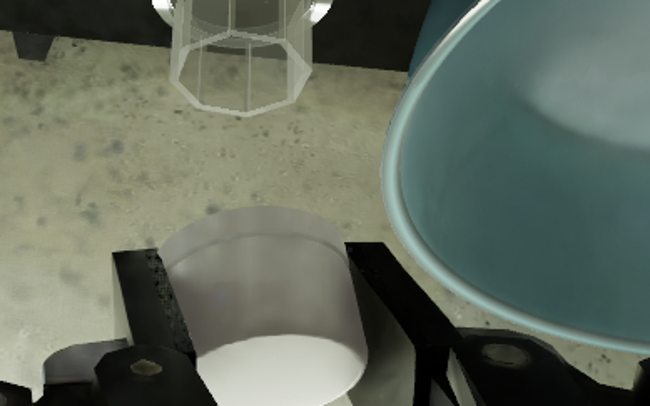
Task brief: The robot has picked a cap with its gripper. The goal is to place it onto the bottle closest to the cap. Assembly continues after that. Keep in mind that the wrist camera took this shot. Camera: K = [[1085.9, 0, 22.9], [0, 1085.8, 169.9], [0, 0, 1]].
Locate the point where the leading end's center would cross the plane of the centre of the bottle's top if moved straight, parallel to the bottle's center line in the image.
(251, 77)
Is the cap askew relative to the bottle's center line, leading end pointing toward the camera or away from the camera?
Away
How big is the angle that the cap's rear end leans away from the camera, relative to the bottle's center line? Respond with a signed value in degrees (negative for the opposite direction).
-5
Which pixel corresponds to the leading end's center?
(247, 261)
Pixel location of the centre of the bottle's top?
(238, 75)
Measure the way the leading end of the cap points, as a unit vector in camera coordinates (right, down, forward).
[-0.02, -0.78, 0.62]
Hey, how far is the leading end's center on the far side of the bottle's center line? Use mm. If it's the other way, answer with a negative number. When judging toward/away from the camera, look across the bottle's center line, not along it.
0.5
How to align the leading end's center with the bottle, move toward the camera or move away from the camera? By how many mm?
Toward, 0.5 mm
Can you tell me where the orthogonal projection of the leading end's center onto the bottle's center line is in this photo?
(233, 259)
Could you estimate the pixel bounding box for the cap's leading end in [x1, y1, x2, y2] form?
[151, 204, 344, 311]
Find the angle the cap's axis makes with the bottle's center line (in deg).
11°
